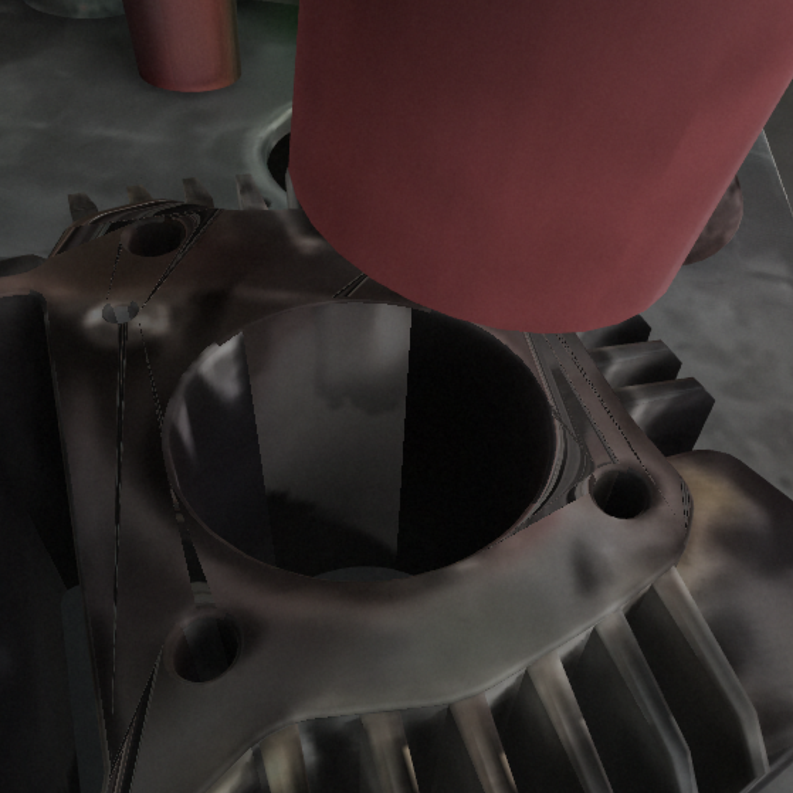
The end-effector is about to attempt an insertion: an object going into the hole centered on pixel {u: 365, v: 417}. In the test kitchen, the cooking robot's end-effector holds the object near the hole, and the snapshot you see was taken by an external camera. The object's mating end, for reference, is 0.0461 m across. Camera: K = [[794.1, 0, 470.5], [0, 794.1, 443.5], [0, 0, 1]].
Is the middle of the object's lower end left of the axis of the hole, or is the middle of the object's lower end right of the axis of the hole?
right
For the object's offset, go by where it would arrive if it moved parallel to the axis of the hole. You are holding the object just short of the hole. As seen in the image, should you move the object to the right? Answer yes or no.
No
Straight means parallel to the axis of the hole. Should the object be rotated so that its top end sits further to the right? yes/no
no
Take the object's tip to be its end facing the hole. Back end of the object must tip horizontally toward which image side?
Left
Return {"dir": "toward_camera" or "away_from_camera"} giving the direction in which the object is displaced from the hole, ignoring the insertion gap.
{"dir": "away_from_camera"}
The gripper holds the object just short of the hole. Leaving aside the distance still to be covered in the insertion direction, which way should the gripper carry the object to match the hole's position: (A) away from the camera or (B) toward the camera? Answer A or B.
B
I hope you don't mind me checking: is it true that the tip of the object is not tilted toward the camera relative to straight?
Yes
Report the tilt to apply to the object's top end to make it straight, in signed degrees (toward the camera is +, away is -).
-4°
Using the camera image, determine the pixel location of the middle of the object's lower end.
[493, 188]
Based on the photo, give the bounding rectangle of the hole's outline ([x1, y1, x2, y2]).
[168, 299, 551, 578]
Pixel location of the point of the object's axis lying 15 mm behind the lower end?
[532, 62]
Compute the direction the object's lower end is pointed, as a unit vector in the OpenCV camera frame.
[-0.24, 0.60, 0.77]
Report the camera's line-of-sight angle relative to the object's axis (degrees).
57°
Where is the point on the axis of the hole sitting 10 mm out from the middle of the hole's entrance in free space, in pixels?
[366, 358]
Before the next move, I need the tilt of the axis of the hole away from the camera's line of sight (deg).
44°
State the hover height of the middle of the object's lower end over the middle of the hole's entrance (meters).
0.0260 m
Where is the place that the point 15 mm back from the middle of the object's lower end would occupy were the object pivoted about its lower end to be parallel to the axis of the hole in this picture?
[511, 54]
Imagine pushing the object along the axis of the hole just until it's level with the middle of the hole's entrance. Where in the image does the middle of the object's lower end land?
[470, 356]
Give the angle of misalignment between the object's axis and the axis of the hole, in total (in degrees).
9°
